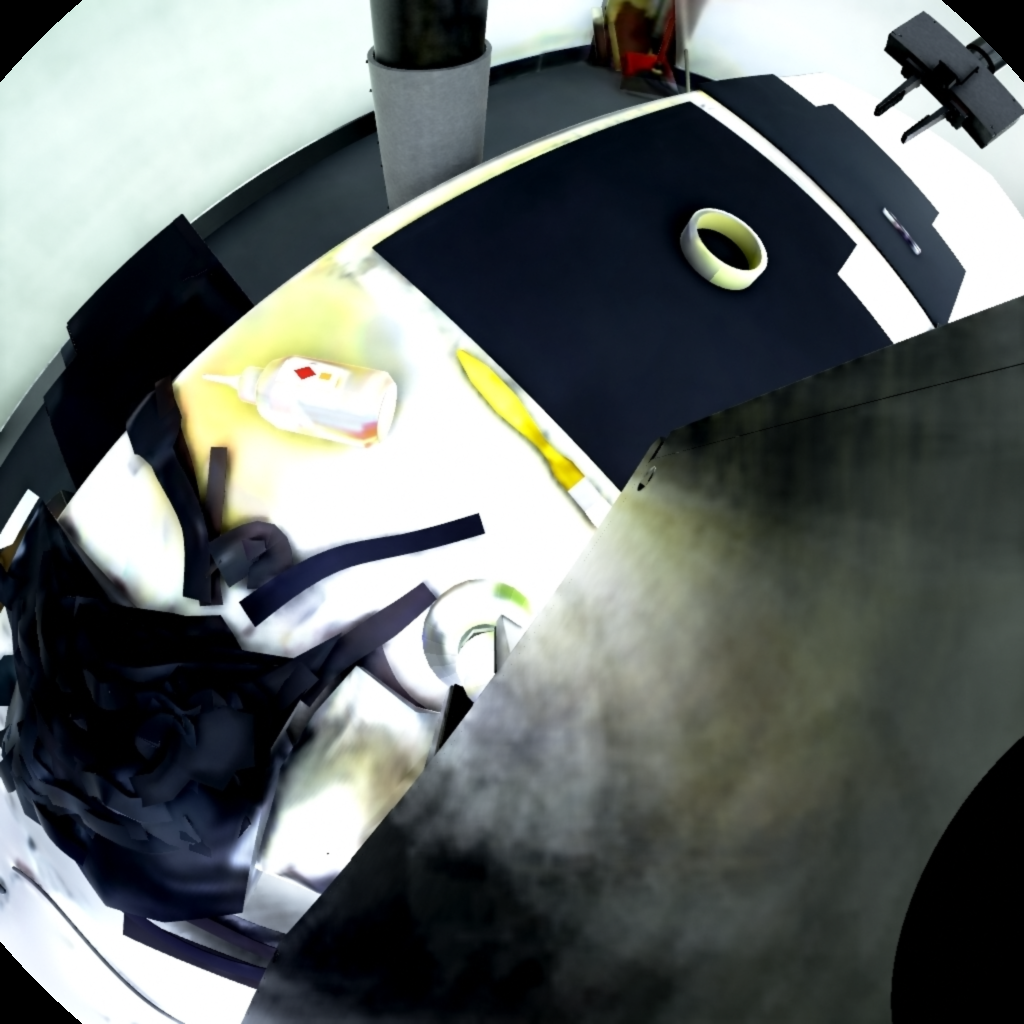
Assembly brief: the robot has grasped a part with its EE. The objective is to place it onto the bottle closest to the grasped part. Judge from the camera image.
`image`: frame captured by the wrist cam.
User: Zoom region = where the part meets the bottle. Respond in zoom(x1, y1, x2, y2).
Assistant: zoom(420, 580, 540, 700)
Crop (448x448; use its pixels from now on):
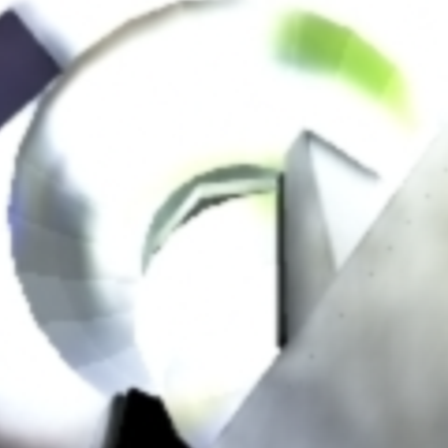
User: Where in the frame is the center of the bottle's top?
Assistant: [248, 282]
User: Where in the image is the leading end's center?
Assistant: [256, 295]
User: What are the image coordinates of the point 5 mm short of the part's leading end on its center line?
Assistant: [267, 317]
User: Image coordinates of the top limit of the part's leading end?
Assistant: [267, 186]
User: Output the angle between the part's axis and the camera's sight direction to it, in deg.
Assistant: 34.1°
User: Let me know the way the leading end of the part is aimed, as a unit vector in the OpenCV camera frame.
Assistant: [-0.29, -0.22, 0.93]
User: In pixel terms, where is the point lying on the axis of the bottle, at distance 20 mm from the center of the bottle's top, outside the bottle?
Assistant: [257, 313]
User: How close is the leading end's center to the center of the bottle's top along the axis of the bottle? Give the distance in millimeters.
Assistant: Hard to tell when looking along the axis: roughly 7 to 29 mm. A look from the side would settle it.
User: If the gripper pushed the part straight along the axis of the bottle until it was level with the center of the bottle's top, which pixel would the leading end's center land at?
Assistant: [251, 279]
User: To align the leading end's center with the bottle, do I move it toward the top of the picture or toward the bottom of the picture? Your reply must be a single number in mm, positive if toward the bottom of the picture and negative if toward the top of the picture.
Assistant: 0.4
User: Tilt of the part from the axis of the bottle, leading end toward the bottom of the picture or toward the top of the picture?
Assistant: up
